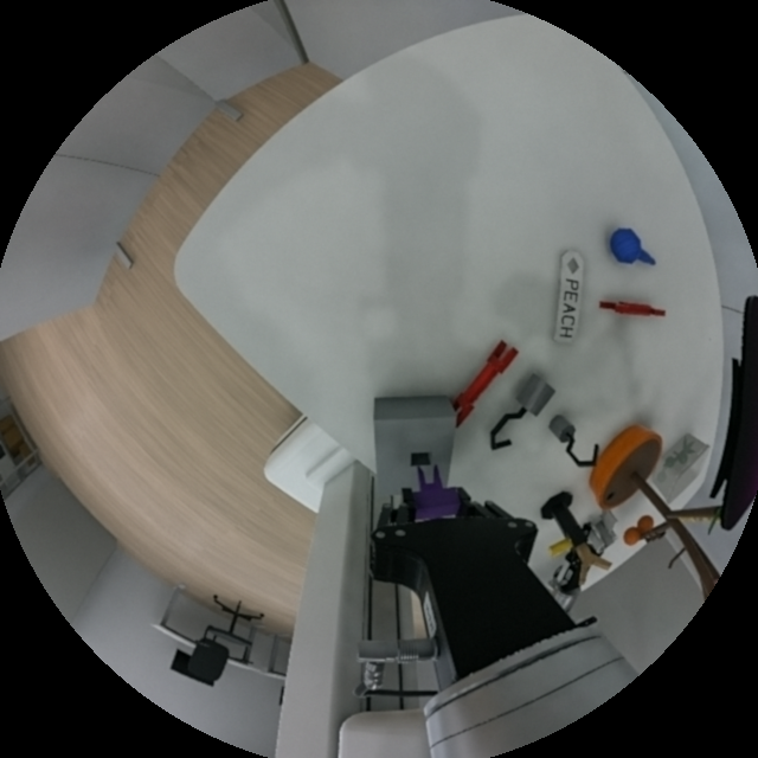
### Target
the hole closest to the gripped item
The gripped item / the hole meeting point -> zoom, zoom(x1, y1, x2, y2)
zoom(370, 430, 490, 550)
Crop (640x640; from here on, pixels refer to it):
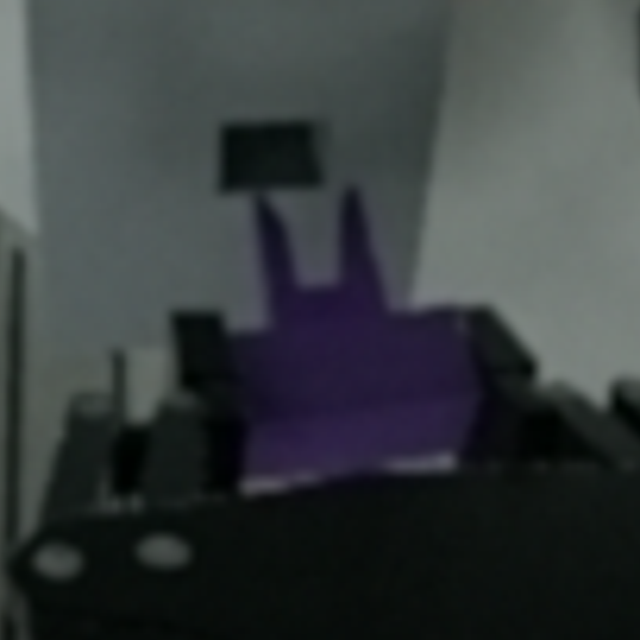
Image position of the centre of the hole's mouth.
[273, 156]
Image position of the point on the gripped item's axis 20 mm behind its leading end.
[325, 314]
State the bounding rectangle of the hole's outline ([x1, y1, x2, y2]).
[216, 117, 331, 194]
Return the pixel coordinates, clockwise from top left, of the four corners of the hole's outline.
[219, 123], [331, 117], [325, 188], [216, 194]
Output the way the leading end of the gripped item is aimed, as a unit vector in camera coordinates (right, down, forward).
[0.00, -0.38, 0.93]
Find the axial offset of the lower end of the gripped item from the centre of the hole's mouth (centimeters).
0.86
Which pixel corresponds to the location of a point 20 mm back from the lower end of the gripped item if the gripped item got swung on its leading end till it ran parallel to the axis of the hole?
[325, 314]
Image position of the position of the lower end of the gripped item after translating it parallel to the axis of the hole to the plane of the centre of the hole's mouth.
[298, 185]
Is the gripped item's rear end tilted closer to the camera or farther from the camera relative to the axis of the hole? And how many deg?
0 degrees
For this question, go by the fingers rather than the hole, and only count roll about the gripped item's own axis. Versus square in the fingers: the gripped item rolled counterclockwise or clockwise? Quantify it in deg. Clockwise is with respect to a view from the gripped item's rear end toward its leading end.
9 degrees counterclockwise
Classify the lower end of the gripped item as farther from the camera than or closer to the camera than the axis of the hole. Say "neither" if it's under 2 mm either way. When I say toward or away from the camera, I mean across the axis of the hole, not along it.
farther
